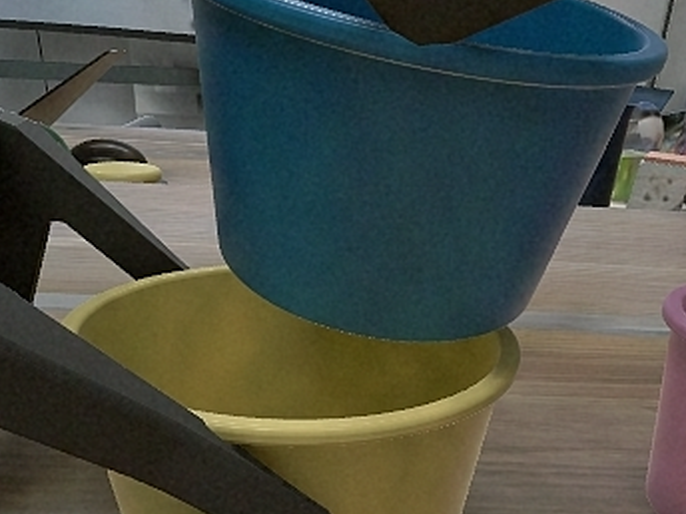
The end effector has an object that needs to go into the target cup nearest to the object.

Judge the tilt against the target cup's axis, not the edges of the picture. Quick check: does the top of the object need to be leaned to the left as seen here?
Yes.
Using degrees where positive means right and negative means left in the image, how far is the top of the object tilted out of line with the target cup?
6°
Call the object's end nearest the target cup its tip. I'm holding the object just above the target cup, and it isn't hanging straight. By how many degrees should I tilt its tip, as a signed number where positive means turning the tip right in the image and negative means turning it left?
6°
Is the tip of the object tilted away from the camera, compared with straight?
Yes
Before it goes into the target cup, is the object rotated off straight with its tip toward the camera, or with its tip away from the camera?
It's rotated with its tip away from the camera.
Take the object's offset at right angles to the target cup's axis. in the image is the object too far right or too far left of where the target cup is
too far right
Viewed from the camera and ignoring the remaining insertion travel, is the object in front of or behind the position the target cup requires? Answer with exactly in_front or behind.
behind
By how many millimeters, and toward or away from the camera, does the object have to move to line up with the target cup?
14.0 mm toward the camera.
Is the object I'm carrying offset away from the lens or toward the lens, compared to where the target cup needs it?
It's offset away from the lens.
